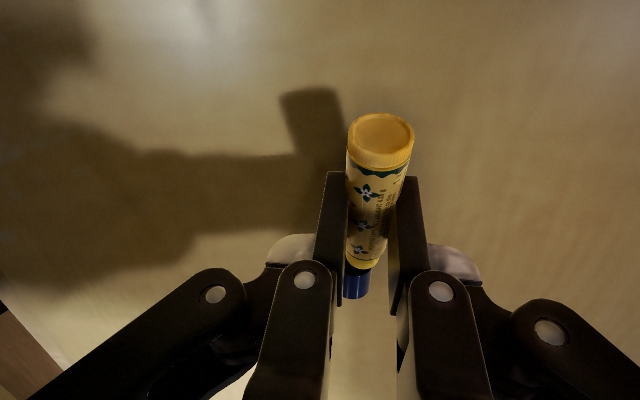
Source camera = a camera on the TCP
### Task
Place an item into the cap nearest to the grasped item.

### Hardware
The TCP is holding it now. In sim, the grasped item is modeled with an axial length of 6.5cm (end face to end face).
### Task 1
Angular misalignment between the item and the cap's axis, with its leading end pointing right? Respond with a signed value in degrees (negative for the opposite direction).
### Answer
-1

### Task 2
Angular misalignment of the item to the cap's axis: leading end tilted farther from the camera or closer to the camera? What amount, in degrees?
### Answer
20° farther

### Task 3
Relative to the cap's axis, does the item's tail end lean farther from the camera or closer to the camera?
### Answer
Closer

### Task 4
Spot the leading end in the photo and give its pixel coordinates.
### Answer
(362, 255)

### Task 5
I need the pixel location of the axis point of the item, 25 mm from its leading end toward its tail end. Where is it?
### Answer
(367, 222)

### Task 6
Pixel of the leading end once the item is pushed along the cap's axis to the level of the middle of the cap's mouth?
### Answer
(361, 263)

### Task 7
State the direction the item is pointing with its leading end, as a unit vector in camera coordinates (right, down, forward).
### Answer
[0.04, 0.59, 0.80]

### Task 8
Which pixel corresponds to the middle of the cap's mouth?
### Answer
(353, 262)

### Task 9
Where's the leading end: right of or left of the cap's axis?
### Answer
Right

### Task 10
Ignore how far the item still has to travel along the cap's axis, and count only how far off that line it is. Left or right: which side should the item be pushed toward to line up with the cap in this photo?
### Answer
left

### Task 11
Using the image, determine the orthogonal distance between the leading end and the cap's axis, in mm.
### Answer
3.5
